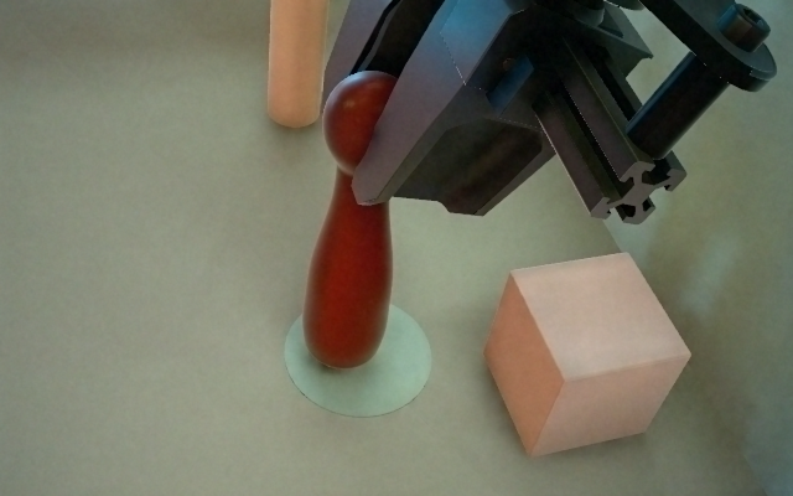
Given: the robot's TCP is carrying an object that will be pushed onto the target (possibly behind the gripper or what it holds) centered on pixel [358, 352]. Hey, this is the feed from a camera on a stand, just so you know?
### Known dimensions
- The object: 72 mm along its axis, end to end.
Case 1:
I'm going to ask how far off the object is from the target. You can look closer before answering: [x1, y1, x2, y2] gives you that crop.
[170, 180, 470, 480]
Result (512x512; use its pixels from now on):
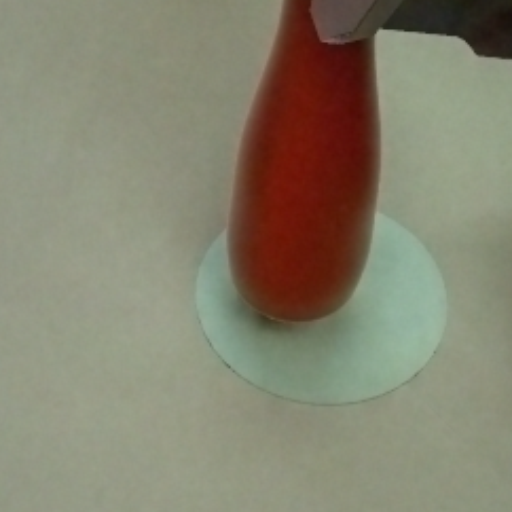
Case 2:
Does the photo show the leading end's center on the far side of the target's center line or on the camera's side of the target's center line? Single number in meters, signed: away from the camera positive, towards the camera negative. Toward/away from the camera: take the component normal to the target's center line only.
0.0003
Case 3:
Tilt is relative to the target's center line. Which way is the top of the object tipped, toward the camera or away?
away
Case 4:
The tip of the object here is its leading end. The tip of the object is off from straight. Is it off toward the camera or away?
toward
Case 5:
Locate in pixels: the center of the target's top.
(322, 294)
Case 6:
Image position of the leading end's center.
(293, 274)
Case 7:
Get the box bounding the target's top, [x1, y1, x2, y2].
[195, 196, 447, 403]
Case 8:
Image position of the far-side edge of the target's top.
(336, 198)
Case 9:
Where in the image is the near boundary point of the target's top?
(307, 401)
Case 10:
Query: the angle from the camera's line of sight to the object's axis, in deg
39 deg
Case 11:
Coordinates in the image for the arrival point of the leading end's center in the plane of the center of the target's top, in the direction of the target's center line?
(291, 288)
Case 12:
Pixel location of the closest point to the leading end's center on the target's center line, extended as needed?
(325, 280)
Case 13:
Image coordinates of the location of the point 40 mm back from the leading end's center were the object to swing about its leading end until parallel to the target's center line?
(323, 64)
